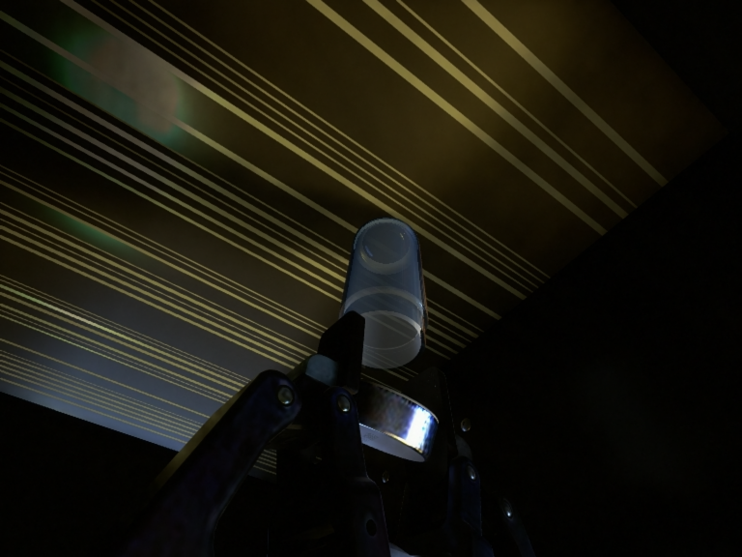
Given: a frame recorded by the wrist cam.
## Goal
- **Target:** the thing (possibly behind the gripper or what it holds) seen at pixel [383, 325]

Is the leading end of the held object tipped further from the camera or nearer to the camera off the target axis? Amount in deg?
21° nearer
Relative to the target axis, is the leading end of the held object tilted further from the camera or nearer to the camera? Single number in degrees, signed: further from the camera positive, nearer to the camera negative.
-21
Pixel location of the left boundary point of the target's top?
(339, 323)
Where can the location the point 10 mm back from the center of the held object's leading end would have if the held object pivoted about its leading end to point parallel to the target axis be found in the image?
(380, 425)
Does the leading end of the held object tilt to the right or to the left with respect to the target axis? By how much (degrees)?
18° right
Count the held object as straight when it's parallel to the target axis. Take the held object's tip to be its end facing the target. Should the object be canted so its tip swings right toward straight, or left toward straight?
Left
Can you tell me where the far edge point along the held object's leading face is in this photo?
(386, 416)
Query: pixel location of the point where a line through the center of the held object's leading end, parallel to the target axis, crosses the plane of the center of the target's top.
(384, 325)
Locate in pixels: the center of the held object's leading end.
(381, 401)
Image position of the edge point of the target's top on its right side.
(427, 326)
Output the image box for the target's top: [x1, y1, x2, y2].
[340, 290, 426, 354]
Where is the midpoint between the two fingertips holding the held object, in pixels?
(385, 350)
